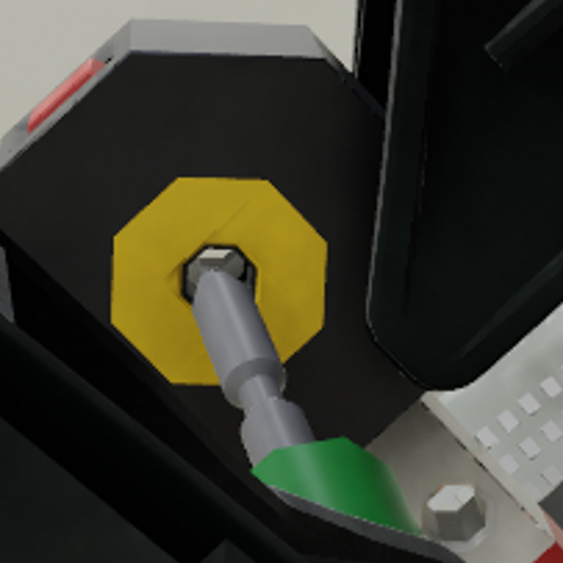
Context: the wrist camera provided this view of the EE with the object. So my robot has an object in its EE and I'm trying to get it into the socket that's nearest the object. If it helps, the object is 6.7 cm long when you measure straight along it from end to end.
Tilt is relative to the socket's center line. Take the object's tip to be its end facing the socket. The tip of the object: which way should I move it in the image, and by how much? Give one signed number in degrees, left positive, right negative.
-12°
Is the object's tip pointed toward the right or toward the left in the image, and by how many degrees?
Toward the left, 12°
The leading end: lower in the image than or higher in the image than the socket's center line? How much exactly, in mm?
higher, 4.0 mm
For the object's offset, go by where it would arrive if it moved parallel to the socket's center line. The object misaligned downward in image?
No
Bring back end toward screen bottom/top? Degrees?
Toward screen top, 24°
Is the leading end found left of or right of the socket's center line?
left
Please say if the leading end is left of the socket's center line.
yes
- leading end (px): (212, 280)
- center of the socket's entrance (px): (219, 282)
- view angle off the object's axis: 40 degrees
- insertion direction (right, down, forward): [-0.14, -0.19, 0.97]
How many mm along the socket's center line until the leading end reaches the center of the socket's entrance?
Can't tell exactly from nearly end-on: probably 9 to 35 mm. A side view would settle it.
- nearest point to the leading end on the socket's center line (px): (225, 319)
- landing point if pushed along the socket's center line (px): (207, 245)
